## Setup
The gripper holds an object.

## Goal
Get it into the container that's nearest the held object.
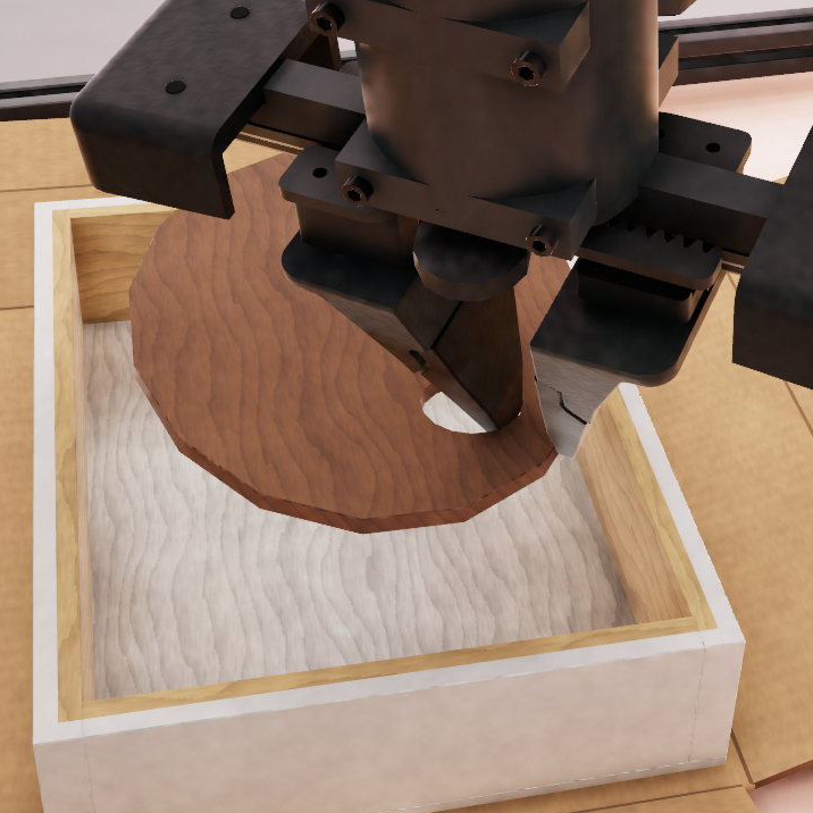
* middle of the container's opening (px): x=343, y=392
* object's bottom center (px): x=362, y=319
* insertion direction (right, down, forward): [-0.08, 0.82, 0.56]
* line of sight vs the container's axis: 51.5°
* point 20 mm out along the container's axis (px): x=342, y=331
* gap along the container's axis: 0.0208 m
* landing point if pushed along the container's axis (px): x=362, y=383
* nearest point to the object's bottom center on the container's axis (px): x=342, y=328
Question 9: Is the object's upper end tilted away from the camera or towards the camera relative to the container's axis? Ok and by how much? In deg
1.3° away
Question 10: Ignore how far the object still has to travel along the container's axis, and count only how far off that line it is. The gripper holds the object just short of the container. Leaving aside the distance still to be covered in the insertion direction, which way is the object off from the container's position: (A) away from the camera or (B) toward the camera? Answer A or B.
A
